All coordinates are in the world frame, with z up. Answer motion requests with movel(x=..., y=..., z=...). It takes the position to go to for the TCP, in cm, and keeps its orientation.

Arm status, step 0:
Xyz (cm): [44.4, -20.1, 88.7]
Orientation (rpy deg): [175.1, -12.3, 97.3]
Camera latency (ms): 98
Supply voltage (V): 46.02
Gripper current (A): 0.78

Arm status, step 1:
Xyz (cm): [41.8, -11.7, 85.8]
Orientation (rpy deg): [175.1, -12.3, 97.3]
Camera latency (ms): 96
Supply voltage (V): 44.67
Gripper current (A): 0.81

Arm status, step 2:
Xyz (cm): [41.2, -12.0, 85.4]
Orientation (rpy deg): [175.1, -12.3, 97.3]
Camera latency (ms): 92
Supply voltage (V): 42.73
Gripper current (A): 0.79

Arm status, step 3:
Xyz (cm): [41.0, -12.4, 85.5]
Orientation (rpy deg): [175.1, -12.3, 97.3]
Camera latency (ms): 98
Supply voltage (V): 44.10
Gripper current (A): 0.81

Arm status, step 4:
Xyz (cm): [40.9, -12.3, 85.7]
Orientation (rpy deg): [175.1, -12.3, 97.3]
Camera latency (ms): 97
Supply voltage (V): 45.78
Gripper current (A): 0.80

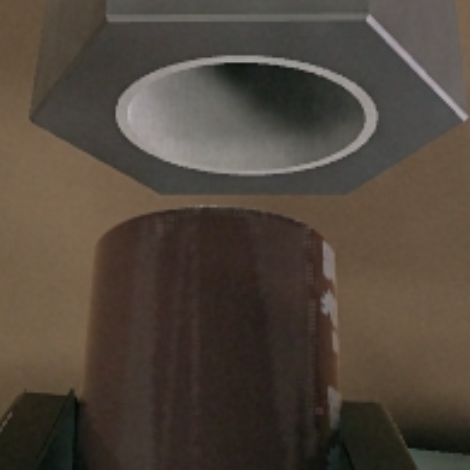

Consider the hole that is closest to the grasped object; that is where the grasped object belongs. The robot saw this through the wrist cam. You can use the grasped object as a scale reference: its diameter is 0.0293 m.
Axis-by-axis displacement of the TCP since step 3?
[-0.1, 0.1, 0.2]
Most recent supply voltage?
45.78 V
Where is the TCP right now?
[40.9, -12.3, 85.7]
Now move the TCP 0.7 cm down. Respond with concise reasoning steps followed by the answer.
Now at [40.9, -12.3, 85.7]
Move by [0.0, 0.0, -0.7]
x: 40.9 + 0.0 = 40.9
y: -12.3 + 0.0 = -12.3
z: 85.7 - 0.7 = 85.0
So: movel(x=40.9, y=-12.3, z=85.0)
